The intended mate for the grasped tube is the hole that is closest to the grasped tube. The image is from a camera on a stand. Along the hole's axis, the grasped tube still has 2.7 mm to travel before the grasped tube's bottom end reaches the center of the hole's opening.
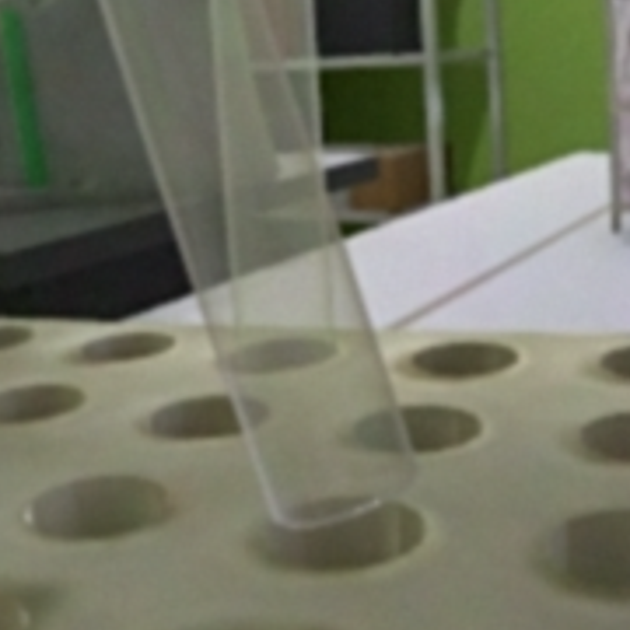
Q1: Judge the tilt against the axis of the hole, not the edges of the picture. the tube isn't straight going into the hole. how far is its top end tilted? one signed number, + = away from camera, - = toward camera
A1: +10.1°

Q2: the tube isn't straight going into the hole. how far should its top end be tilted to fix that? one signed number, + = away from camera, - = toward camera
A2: -10.1°

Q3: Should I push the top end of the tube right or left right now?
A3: Right

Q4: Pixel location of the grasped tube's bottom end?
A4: (347, 499)

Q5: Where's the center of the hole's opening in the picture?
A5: (345, 530)

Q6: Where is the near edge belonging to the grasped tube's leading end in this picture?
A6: (345, 521)

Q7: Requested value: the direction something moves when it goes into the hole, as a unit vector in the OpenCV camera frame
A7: [0.07, 0.98, 0.18]

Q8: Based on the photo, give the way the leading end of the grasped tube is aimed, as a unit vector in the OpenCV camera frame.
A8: [0.32, 0.95, 0.00]

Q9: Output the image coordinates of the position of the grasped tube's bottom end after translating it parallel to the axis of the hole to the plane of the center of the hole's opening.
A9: (349, 531)
